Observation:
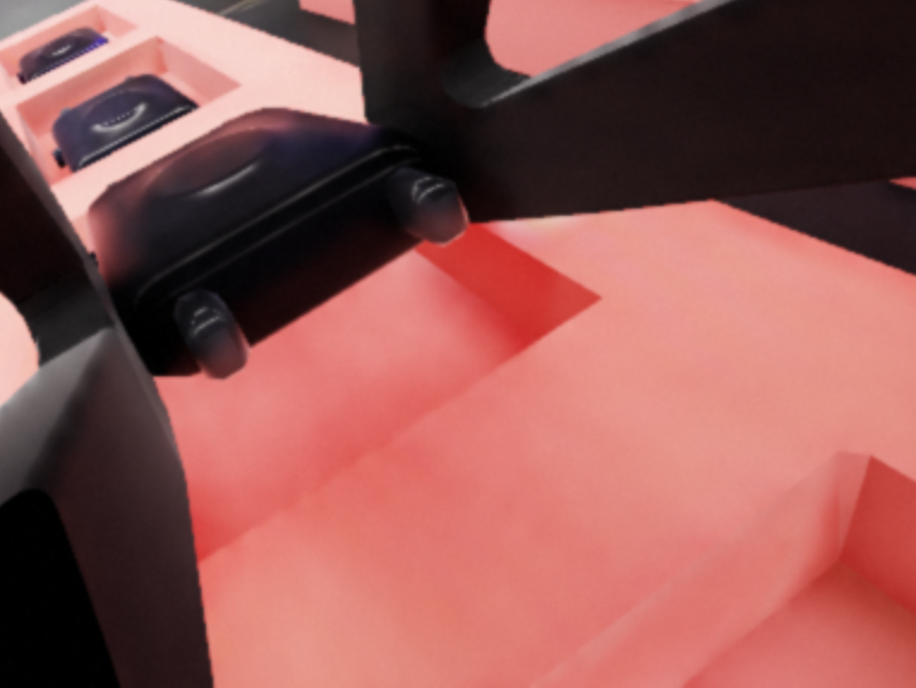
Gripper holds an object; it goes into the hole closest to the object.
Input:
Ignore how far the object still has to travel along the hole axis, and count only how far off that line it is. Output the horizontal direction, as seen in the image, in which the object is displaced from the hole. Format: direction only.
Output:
right
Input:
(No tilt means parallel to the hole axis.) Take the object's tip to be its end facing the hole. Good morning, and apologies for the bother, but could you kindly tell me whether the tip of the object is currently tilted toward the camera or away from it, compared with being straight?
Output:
Toward
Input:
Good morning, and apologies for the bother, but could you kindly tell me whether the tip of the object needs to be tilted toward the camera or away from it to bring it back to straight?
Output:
Away
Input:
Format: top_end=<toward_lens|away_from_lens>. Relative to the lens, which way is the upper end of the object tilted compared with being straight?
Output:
top_end=away_from_lens
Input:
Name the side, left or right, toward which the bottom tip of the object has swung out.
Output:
right
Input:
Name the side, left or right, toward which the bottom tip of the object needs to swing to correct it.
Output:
left
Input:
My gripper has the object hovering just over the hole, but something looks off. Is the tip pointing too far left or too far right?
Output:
Too far right.
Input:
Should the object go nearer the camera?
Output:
No
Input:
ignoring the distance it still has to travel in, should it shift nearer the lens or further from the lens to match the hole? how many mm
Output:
further from the lens, 6.3 mm
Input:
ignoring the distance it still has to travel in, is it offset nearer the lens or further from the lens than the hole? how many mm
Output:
nearer the lens, 6.3 mm
